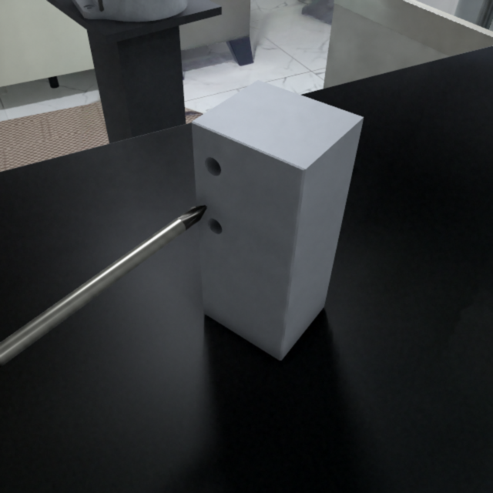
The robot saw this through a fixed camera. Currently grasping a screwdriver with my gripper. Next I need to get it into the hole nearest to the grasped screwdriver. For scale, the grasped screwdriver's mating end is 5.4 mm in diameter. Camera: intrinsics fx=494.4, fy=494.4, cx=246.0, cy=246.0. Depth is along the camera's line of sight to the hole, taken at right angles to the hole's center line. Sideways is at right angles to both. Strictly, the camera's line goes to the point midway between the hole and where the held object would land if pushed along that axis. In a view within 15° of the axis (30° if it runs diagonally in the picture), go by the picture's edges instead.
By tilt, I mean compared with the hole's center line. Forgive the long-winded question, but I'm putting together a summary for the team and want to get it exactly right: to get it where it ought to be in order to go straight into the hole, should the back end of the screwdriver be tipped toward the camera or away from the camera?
Toward
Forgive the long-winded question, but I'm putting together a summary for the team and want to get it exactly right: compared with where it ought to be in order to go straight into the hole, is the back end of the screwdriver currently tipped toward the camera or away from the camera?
Away
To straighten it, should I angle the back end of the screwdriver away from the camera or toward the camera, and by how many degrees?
Toward the camera, 2 degrees
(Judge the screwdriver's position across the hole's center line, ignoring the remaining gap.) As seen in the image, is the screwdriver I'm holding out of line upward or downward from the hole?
upward
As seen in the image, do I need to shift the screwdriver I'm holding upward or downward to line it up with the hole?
downward
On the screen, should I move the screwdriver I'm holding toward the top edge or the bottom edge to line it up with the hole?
bottom
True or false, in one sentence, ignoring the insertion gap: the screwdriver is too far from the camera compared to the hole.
False, it is not too far from the camera.
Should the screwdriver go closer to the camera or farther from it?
Farther
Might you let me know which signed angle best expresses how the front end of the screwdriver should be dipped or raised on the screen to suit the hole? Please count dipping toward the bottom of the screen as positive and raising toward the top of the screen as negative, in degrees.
-3°
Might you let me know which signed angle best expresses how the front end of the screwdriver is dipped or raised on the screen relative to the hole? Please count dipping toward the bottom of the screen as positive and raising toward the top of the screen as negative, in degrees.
+3°
